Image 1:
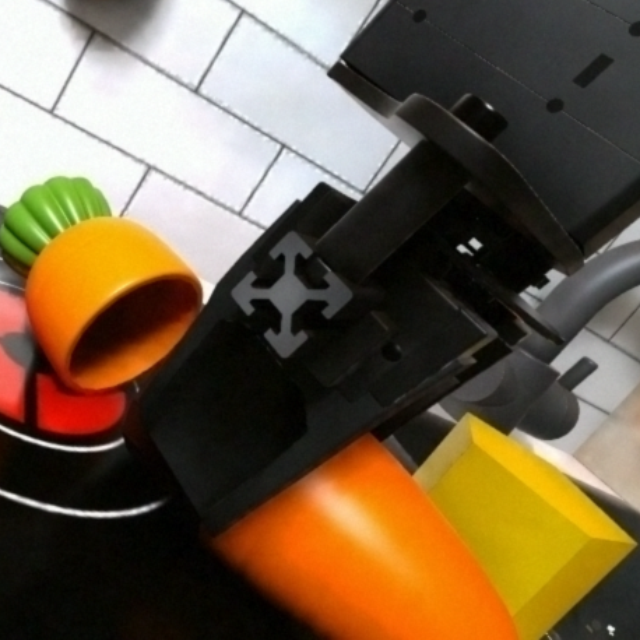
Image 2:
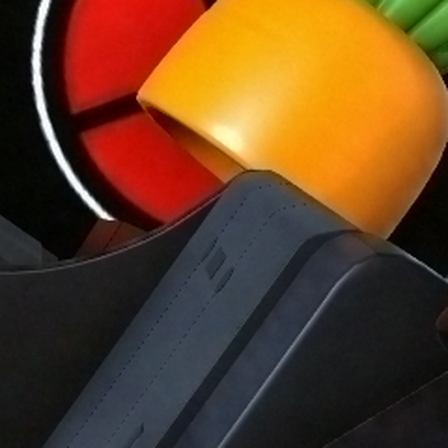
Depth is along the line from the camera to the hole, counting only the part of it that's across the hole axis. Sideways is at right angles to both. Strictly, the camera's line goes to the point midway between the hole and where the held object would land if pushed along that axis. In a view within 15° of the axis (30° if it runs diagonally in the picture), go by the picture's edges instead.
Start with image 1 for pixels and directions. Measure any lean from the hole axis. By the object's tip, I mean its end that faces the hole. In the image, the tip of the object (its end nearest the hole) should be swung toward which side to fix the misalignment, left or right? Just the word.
right
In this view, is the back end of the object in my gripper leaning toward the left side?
No
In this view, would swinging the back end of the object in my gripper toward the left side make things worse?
No
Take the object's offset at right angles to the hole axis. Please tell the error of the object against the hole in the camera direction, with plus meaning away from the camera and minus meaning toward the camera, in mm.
+4 mm
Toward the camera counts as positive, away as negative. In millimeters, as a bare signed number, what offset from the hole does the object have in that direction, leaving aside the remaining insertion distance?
-4
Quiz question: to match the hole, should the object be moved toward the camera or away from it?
Toward it
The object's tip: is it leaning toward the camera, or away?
away
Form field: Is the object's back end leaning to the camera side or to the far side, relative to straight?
The back end leans 1.7° to the camera side.
